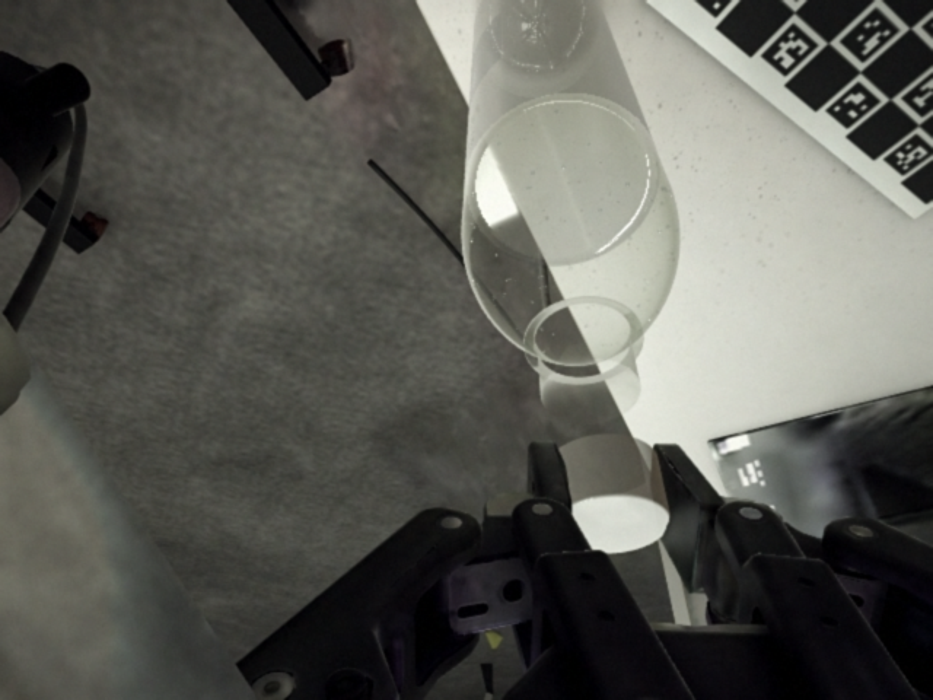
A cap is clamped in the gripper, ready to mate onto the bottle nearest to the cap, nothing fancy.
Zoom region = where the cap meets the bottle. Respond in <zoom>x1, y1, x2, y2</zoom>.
<zoom>350, 270, 760, 680</zoom>
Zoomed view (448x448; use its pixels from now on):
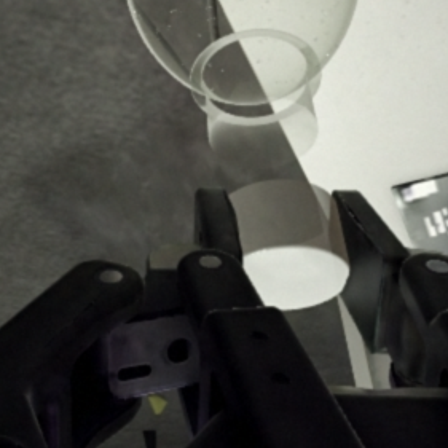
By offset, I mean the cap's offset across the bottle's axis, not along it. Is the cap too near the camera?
No
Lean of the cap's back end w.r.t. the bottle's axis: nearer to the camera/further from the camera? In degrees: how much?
Further, 1°
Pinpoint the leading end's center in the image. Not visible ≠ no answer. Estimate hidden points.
(275, 215)
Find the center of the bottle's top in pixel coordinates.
(255, 83)
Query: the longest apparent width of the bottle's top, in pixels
132 px
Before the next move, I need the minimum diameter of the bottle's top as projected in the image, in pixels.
92 px
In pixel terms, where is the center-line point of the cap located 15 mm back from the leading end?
(283, 270)
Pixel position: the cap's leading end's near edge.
(270, 180)
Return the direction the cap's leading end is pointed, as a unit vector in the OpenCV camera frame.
[0.03, -0.71, 0.70]
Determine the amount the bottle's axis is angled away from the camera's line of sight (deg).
45°
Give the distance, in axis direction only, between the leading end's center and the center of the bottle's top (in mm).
27 mm
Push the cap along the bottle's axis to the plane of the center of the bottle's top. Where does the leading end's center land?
(263, 133)
